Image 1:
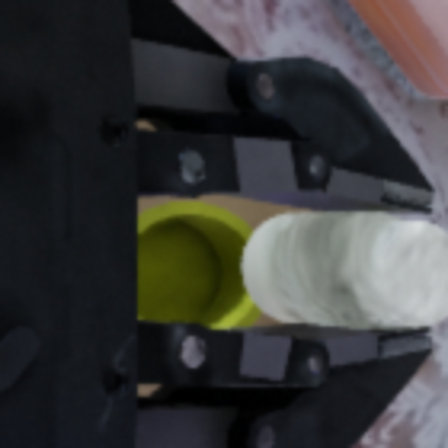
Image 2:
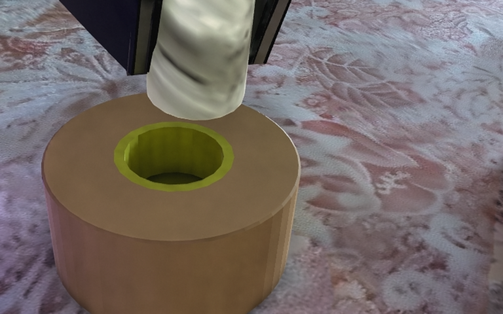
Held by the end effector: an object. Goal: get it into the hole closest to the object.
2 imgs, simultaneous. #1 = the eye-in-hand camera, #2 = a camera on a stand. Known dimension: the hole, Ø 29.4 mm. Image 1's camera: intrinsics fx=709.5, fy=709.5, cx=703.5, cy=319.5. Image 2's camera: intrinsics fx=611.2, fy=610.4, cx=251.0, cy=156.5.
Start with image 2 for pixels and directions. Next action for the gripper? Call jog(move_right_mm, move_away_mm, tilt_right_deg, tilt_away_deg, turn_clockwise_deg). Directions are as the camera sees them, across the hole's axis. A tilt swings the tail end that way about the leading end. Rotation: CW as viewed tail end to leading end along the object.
jog(-5.6, 8.1, -1, 2, 0)
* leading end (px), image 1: [295, 268]
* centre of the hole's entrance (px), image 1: [195, 276]
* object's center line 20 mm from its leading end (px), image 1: [351, 271]
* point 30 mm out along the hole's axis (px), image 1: [265, 282]
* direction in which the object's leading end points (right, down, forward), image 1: [-0.88, -0.06, 0.47]
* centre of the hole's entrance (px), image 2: [174, 153]
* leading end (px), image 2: [195, 95]
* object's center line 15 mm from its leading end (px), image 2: [198, 45]
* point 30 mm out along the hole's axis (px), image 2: [175, 64]
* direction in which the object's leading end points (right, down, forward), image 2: [-0.10, 0.79, 0.61]
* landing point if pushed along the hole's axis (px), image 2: [193, 170]
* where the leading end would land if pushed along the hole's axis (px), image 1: [237, 264]
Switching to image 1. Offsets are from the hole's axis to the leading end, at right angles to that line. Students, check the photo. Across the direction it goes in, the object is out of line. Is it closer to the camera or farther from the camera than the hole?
Farther
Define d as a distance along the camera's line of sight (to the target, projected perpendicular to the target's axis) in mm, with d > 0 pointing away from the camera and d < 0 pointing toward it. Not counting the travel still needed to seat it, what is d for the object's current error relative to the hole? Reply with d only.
9.2
